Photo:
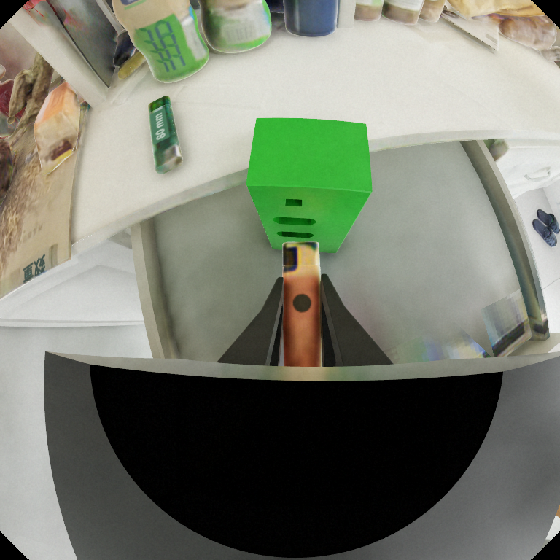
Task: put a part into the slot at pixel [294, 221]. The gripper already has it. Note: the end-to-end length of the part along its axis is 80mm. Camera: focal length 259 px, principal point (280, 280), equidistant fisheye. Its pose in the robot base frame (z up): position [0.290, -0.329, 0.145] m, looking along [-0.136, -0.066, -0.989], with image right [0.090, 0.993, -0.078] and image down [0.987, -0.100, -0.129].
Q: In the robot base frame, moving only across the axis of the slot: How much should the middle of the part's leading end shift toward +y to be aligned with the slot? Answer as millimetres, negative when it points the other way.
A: -4.0
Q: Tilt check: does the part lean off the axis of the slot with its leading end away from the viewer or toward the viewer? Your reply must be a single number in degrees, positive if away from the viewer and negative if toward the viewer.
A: -1
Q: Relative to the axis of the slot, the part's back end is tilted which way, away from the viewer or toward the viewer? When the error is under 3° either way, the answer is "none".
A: none
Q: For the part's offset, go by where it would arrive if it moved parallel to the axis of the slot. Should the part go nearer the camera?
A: Yes
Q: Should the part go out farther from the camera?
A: No
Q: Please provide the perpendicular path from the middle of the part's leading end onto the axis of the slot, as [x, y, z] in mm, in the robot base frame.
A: [-0.7, -4.0, 12.3]
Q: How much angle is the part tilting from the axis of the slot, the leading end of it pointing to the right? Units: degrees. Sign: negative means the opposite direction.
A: -5
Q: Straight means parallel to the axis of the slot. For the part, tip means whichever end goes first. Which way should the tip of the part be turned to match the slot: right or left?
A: Right
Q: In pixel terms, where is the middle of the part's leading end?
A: (300, 243)
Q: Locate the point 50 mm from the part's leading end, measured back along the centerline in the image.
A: (302, 325)
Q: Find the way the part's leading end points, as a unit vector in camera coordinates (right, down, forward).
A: [-0.01, -0.99, 0.11]
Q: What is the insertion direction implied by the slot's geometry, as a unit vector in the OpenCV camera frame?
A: [0.07, -0.99, 0.12]
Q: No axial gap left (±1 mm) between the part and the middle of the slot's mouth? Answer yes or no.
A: no
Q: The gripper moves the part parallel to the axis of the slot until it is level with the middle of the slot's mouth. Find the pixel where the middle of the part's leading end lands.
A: (301, 228)
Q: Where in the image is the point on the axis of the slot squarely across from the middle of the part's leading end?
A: (293, 236)
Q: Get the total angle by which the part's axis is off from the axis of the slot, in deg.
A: 5°
